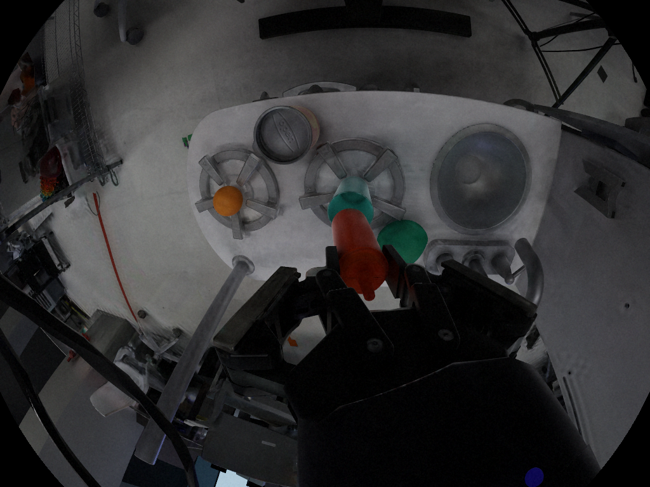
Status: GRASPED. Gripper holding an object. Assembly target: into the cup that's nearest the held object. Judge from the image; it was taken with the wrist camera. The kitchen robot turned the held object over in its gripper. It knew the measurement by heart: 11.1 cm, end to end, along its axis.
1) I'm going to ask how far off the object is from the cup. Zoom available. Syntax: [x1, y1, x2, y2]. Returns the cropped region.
[220, 170, 430, 380]
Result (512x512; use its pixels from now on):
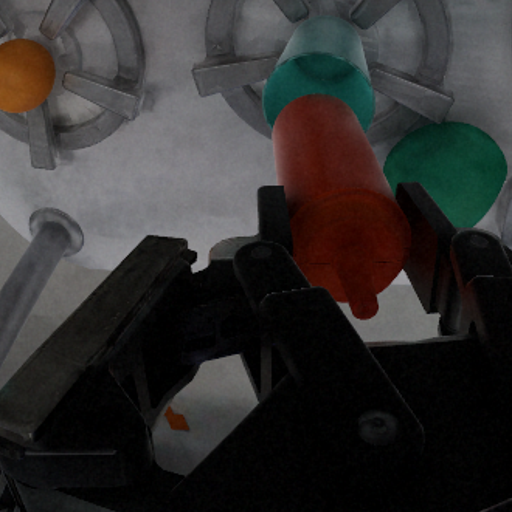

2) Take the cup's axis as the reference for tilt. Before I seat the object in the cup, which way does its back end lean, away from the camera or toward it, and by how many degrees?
Toward the camera, by 9.5 degrees.

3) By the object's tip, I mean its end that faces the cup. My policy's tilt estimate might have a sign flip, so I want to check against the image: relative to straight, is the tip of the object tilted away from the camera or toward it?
The tip is tilted away from the camera.

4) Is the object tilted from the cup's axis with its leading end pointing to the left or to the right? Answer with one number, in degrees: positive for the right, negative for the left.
-8.5

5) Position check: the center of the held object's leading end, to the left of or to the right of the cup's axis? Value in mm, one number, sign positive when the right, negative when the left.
0.8

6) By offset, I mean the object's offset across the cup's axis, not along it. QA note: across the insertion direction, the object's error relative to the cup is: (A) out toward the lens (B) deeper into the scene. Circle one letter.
B
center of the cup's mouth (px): (318, 105)
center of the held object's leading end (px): (316, 134)
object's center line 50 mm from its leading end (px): (332, 190)
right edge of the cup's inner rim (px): (372, 112)
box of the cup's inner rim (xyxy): [264, 54, 373, 151]
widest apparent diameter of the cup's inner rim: 108 px
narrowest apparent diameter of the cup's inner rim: 96 px
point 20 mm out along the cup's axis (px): (315, 127)
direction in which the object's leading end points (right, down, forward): [-0.01, -0.42, 0.91]
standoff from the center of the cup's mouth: 22.6 mm
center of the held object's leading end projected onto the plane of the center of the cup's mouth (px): (319, 109)
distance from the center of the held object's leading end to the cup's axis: 2.0 mm
